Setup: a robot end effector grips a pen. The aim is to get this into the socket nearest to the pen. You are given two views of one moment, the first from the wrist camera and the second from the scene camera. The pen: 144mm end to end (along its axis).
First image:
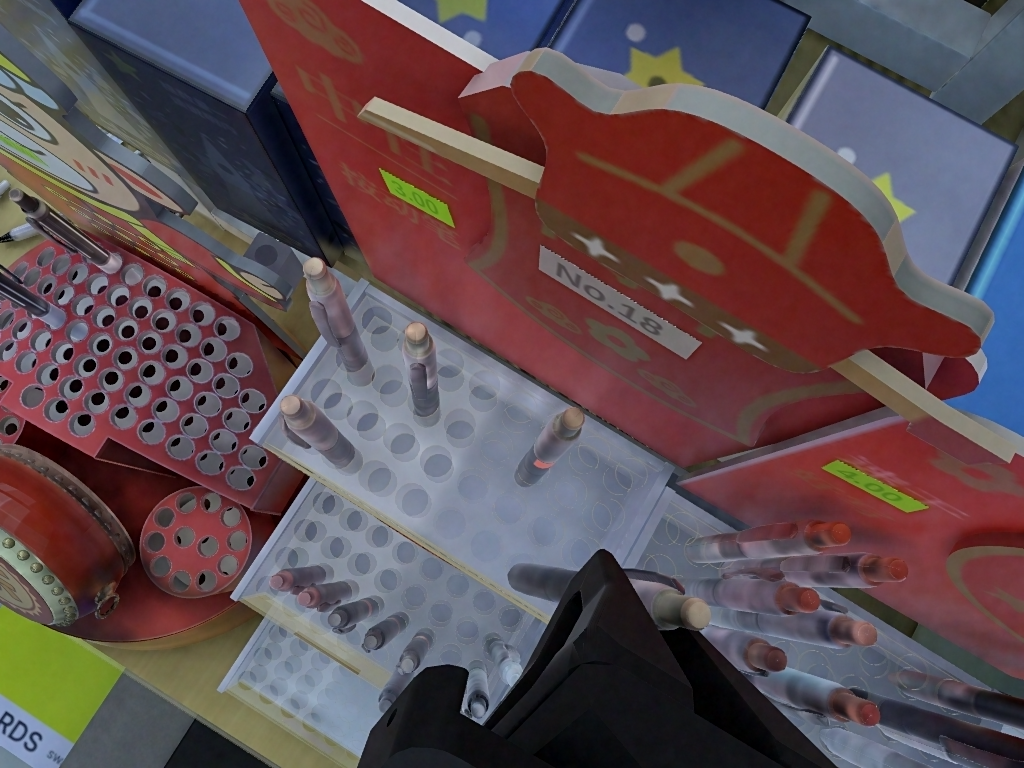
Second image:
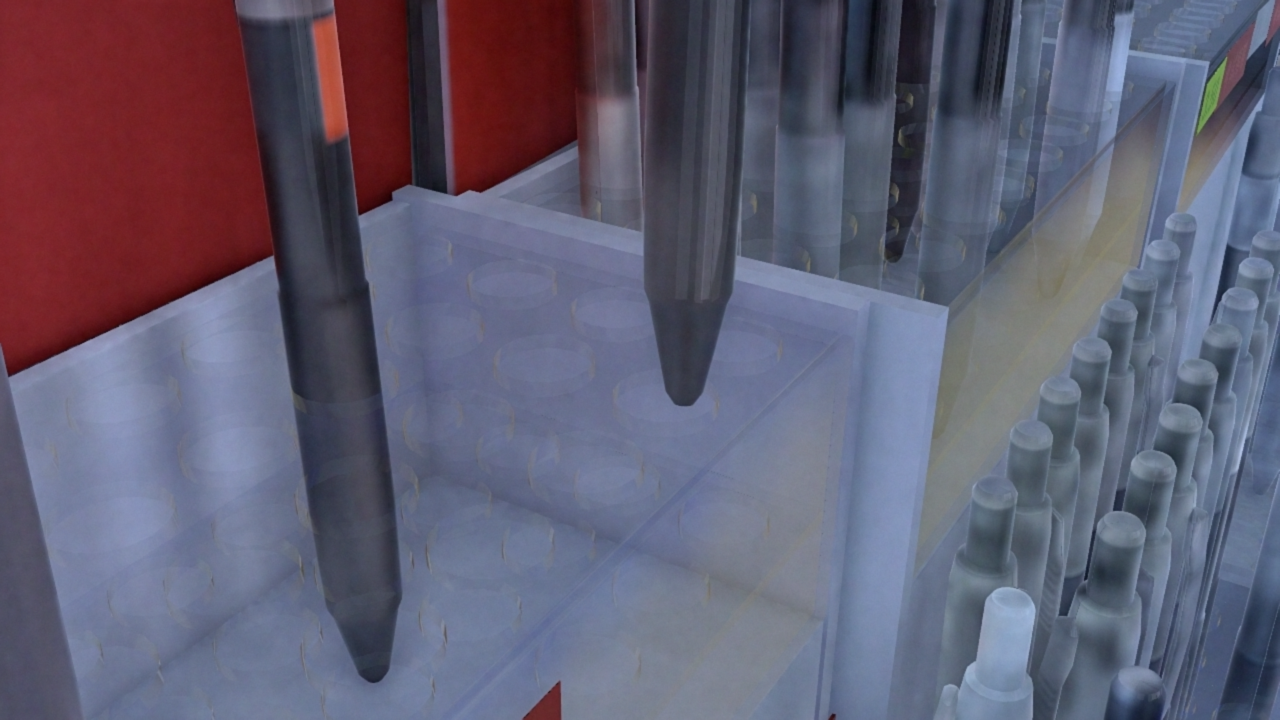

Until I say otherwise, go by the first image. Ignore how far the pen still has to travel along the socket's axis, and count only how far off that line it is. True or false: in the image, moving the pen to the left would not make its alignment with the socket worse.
False
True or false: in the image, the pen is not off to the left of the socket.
False
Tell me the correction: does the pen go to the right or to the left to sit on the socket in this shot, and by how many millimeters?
To the right, 5.4 millimeters
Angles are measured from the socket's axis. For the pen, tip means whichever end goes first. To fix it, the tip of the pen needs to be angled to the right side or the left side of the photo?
It needs to be angled to the right side.
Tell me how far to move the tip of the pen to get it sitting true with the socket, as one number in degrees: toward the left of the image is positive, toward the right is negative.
-12°
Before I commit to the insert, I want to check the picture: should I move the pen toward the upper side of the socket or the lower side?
Move it toward the upper side in the picture.
